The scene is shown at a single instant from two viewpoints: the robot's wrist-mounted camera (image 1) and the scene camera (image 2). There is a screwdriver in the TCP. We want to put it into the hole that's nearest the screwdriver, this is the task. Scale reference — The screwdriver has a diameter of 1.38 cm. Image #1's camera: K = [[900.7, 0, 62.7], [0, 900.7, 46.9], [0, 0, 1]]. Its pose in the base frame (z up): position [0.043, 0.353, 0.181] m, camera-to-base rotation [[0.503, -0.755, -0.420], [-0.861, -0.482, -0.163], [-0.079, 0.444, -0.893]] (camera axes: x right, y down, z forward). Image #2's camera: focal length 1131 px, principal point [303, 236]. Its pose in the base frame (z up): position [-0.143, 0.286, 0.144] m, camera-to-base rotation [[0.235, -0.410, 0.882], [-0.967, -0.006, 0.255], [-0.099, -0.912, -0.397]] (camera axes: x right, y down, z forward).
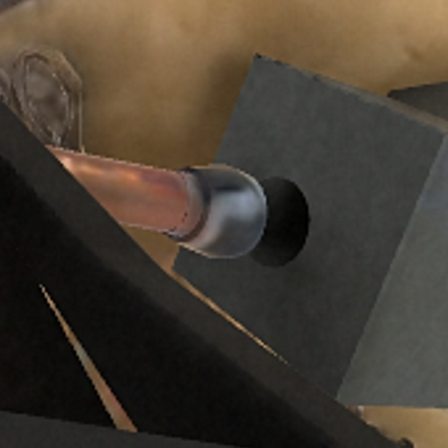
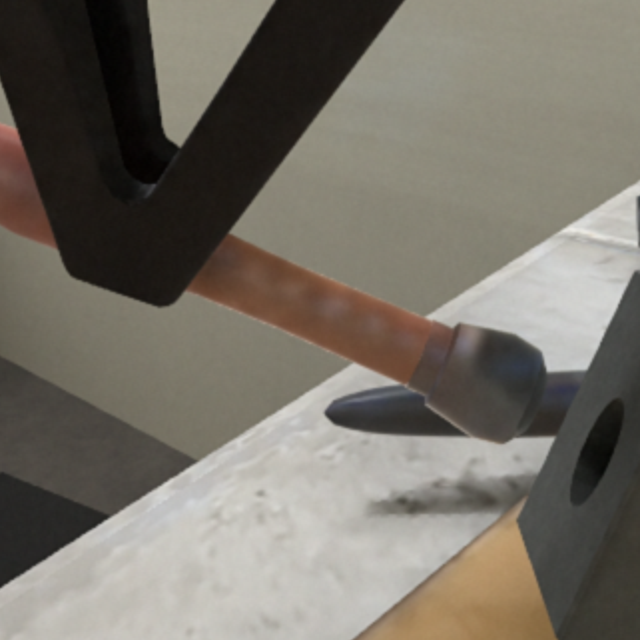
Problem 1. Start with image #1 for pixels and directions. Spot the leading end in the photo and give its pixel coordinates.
[244, 216]
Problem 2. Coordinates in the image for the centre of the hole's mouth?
[273, 221]
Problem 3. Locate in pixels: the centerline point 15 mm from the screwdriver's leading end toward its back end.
[170, 202]
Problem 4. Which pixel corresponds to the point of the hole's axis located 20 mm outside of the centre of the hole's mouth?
[182, 204]
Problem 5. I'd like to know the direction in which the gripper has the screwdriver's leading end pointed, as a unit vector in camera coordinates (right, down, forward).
[0.82, 0.23, 0.53]
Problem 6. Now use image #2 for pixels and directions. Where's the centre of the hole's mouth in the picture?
[596, 451]
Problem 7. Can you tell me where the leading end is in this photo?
[534, 402]
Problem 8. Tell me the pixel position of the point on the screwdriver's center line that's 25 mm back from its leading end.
[349, 323]
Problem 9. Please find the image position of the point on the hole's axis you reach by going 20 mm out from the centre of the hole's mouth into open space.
[448, 384]
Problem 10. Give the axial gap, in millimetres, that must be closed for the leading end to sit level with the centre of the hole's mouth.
9.3 mm
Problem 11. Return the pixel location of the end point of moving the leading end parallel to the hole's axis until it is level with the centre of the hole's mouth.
[603, 434]
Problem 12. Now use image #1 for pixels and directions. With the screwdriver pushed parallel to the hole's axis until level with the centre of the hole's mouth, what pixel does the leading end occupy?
[285, 223]
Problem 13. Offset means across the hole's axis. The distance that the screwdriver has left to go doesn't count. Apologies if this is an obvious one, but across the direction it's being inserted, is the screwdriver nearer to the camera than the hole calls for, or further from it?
nearer
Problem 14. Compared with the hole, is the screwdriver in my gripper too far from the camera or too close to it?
It's too close to the camera.
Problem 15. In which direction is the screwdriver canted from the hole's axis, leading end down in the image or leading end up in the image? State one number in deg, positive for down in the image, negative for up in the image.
0
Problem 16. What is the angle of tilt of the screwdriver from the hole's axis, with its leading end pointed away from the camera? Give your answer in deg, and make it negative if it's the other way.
-1
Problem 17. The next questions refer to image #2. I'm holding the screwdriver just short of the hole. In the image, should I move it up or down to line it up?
down
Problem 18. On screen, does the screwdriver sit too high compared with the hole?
Yes
